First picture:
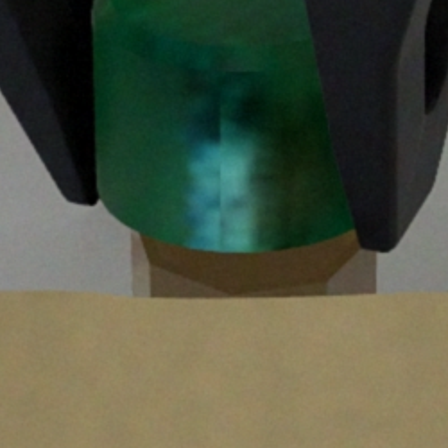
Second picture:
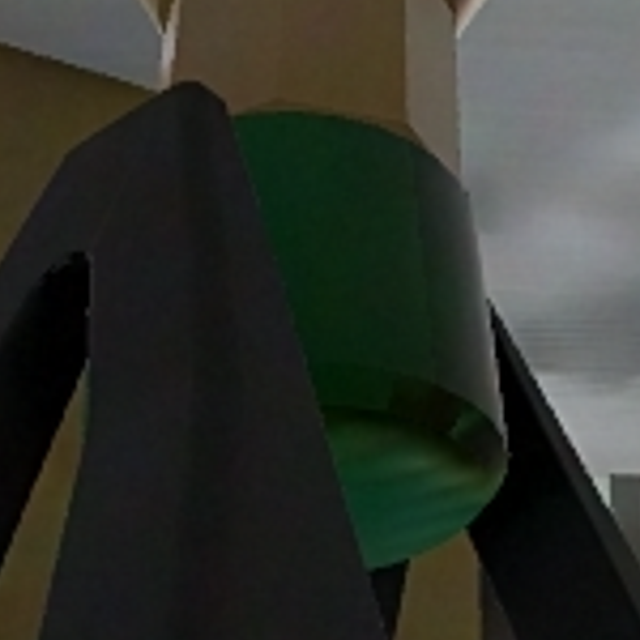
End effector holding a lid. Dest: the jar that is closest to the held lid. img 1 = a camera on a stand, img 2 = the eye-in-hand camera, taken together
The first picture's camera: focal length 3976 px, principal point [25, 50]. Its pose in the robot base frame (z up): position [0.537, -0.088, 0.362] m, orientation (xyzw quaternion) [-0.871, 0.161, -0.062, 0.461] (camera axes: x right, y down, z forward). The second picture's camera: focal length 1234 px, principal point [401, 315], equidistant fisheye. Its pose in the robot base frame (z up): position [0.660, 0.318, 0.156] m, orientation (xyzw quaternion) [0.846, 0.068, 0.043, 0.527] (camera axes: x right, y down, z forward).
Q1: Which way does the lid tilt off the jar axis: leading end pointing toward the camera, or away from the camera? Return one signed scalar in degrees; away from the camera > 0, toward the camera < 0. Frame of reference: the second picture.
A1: +8
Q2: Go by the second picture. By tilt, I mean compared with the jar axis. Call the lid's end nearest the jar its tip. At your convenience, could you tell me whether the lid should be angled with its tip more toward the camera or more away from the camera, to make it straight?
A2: Toward
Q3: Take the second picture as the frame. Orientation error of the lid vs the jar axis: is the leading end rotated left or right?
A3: Left
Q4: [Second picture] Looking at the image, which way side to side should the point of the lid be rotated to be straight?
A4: Right
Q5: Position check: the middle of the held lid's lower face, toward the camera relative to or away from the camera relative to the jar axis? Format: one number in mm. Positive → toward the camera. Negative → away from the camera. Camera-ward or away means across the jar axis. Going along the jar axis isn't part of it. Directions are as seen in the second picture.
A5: +0.3
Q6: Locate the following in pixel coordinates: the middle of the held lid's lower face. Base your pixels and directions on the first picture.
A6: [243, 182]
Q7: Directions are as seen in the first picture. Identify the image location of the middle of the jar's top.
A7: [252, 219]
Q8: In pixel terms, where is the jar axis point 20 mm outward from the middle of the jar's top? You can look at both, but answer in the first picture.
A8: [251, 67]
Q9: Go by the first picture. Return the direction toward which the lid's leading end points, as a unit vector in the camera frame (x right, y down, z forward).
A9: [0.05, 0.90, 0.43]
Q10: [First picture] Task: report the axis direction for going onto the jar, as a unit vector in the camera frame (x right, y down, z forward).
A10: [0.04, 0.82, 0.57]
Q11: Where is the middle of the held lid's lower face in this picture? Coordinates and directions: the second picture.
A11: [287, 246]
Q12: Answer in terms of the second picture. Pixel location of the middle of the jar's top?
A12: [299, 195]
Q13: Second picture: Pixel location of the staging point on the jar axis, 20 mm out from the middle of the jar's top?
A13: [290, 419]
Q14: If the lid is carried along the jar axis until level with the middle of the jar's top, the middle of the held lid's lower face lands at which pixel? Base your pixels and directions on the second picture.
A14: [289, 193]
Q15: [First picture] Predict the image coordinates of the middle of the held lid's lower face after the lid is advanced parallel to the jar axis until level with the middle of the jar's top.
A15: [244, 220]
